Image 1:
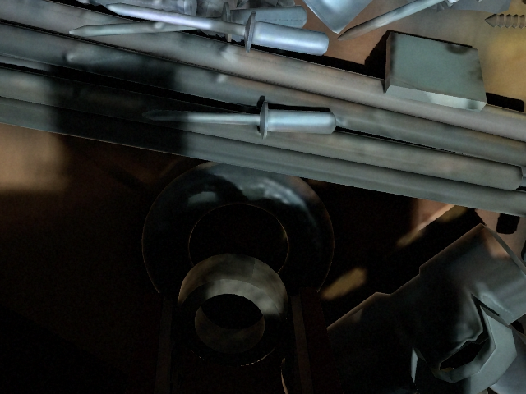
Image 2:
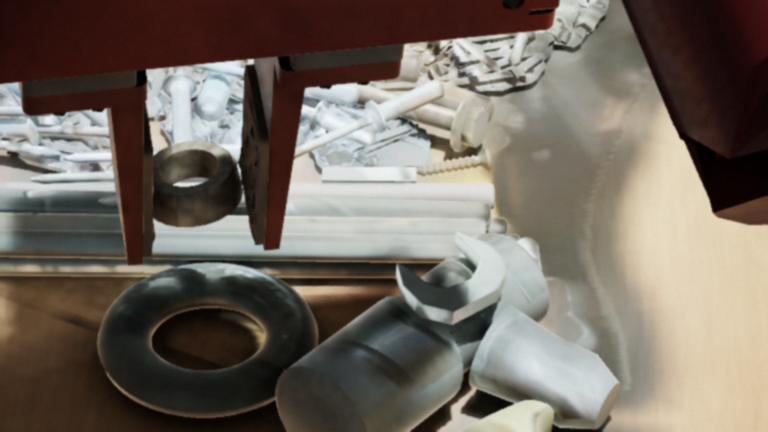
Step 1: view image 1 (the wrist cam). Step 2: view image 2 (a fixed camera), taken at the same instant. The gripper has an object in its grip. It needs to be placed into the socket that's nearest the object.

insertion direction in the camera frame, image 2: [0.00, 0.78, 0.62]
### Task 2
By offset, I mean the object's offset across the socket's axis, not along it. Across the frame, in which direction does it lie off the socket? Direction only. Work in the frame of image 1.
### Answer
left
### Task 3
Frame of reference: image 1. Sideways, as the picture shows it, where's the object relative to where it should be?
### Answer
Too far left
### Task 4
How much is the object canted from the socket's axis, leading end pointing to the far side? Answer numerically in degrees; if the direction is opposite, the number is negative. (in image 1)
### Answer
0.9
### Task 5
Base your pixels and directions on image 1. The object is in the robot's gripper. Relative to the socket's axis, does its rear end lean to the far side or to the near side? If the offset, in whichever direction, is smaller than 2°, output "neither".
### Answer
neither
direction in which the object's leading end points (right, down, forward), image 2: [0.09, 0.78, 0.62]
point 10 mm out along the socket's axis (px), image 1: (238, 275)
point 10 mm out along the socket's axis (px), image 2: (205, 290)
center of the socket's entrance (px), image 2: (207, 323)
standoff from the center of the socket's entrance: 33 mm
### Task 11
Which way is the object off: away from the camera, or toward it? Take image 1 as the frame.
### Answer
toward
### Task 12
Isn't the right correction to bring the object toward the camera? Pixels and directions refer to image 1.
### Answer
No
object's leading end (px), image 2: (193, 196)
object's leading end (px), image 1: (233, 301)
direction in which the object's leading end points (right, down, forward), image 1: [0.05, -0.37, 0.93]
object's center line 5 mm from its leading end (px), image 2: (190, 179)
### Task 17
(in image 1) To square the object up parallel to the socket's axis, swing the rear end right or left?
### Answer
right
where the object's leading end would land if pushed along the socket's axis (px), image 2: (199, 304)
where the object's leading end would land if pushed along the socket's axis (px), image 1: (234, 232)
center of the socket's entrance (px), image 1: (238, 256)
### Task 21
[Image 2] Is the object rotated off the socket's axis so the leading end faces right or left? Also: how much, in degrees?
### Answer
right, 4.8°
